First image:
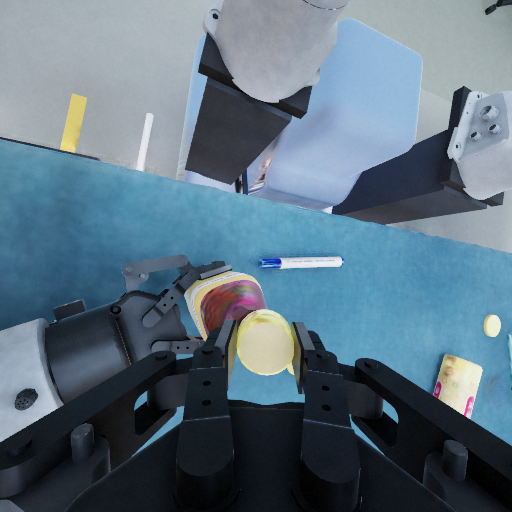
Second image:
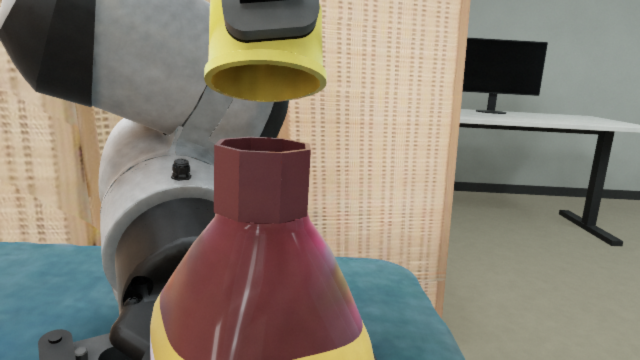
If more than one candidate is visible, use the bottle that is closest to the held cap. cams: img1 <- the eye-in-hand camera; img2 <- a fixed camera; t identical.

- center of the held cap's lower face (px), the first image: (264, 335)
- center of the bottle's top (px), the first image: (254, 329)
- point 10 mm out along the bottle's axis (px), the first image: (259, 333)
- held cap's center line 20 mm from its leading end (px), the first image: (264, 346)
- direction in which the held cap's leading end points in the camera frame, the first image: [0.02, 0.01, 1.00]
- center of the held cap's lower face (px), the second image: (266, 85)
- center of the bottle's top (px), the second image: (264, 143)
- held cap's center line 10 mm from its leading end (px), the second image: (266, 50)
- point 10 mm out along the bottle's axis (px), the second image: (265, 107)
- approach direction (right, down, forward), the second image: [-0.05, 0.97, 0.23]
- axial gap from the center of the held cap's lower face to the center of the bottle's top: 16.1 mm
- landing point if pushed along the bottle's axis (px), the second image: (264, 144)
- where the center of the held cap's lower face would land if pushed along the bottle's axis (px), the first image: (255, 329)
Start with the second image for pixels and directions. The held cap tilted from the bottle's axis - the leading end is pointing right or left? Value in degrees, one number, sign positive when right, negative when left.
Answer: +1.0
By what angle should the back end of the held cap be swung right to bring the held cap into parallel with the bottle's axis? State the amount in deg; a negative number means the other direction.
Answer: +1.0
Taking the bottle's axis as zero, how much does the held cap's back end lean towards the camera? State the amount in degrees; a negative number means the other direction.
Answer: -20.7
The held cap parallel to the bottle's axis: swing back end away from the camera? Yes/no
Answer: no
